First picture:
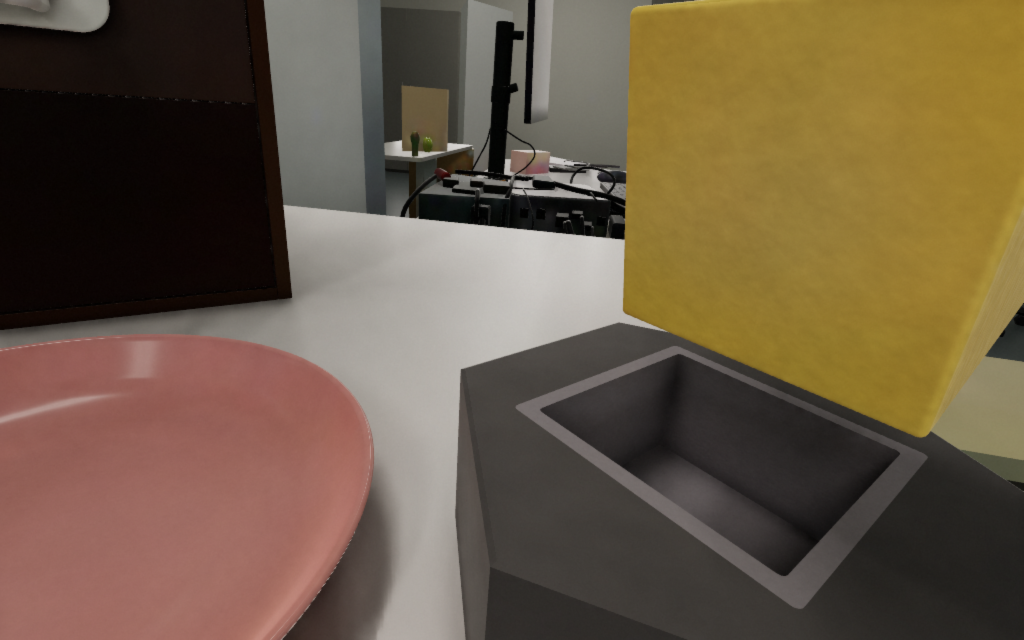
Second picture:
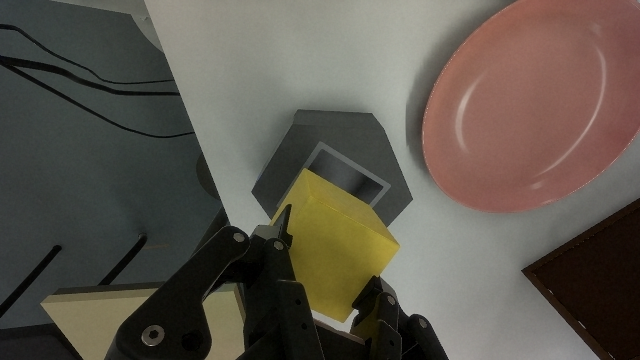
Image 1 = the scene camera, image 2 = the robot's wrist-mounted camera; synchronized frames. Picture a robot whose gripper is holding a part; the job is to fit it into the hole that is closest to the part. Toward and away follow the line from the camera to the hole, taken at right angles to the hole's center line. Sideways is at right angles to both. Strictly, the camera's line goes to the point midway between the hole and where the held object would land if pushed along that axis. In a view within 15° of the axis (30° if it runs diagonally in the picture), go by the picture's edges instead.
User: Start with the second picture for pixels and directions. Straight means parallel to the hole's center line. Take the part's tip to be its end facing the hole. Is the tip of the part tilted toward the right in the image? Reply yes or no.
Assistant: no
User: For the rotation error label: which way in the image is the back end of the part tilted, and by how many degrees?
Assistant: Right, 6°
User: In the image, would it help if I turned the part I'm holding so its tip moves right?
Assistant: Yes
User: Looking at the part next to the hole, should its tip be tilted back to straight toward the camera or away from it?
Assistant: Its tip should be tilted back toward the camera.
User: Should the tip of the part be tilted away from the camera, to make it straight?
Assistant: No
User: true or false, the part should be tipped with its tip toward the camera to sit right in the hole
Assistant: true
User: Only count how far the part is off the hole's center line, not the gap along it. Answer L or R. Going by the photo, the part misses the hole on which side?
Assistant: L
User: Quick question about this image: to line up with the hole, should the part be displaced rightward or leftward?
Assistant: It should be displaced rightward.
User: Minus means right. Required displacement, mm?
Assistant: -13.0 mm
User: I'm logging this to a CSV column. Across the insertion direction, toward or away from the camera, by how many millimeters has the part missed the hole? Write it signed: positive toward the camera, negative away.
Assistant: 1.1
